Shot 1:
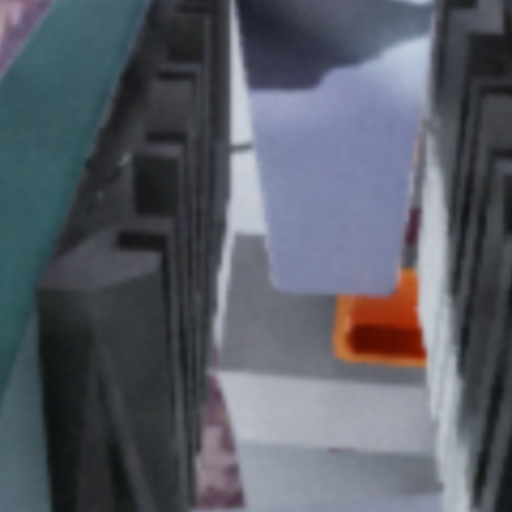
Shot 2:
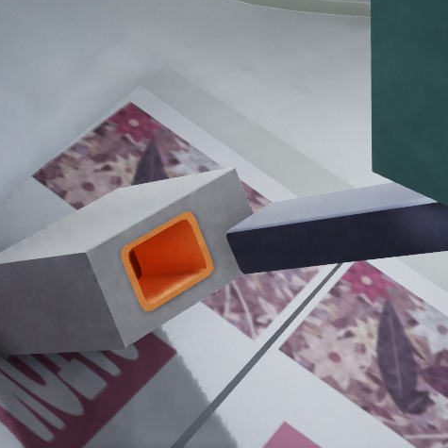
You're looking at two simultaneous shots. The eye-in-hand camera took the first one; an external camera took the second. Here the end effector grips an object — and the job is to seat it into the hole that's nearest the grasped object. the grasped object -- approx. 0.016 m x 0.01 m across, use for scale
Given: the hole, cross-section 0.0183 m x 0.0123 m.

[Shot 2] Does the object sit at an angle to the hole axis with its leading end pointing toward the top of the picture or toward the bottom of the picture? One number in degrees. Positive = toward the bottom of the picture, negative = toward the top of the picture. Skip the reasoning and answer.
0
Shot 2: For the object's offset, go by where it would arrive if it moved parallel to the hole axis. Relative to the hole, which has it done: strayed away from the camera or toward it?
away
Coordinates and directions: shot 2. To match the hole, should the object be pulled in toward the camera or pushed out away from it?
Pulled in
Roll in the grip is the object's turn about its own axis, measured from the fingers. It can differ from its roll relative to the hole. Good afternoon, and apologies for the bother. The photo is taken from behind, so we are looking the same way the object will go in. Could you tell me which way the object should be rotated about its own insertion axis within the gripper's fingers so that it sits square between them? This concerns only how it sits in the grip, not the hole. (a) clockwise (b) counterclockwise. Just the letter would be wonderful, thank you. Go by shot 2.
b
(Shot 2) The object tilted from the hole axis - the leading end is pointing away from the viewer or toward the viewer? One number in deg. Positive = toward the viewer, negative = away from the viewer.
1
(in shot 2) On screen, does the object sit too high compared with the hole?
Yes
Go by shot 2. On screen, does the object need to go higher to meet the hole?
No
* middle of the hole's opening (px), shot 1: (412, 317)
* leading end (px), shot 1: (336, 260)
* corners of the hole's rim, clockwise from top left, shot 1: (351, 272), (478, 281), (475, 362), (345, 353)
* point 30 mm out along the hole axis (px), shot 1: (432, 233)
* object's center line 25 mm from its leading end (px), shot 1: (336, 175)
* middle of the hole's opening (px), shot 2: (168, 260)
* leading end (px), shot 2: (256, 238)
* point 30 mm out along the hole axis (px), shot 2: (263, 249)
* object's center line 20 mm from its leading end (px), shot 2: (325, 228)
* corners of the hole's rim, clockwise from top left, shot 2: (125, 251), (187, 216), (208, 269), (148, 306)
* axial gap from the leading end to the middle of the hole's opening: 16.1 mm
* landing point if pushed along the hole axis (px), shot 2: (206, 244)
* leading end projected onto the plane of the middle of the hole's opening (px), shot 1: (335, 303)
